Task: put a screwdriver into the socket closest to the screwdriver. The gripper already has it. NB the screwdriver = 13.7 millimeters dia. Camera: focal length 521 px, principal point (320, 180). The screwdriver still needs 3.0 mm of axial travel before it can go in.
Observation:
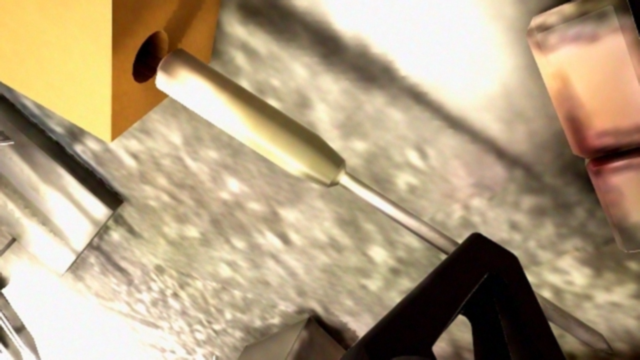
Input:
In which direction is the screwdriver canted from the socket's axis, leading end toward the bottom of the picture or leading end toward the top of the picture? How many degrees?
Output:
4° up

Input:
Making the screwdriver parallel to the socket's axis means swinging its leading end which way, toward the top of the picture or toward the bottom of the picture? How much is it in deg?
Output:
4° down

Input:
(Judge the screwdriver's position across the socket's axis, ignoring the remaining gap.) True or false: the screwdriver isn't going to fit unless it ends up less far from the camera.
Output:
True

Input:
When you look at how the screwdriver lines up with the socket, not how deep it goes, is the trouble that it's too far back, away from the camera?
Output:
Yes

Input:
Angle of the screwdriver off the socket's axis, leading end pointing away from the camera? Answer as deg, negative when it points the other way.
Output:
0

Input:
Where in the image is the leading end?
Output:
(165, 65)

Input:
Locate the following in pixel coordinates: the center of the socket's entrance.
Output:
(150, 57)

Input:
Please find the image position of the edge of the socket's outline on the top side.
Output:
(164, 31)

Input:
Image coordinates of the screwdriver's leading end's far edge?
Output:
(173, 69)

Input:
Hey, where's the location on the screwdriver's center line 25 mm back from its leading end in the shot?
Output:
(234, 109)

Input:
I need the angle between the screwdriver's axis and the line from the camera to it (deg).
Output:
66

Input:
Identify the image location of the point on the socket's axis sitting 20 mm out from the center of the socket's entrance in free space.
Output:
(209, 89)

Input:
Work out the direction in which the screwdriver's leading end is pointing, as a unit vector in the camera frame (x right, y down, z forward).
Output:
[-0.84, -0.54, 0.07]

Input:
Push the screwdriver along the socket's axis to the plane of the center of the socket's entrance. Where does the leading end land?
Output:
(156, 60)

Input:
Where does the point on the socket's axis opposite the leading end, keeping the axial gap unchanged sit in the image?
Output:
(159, 62)
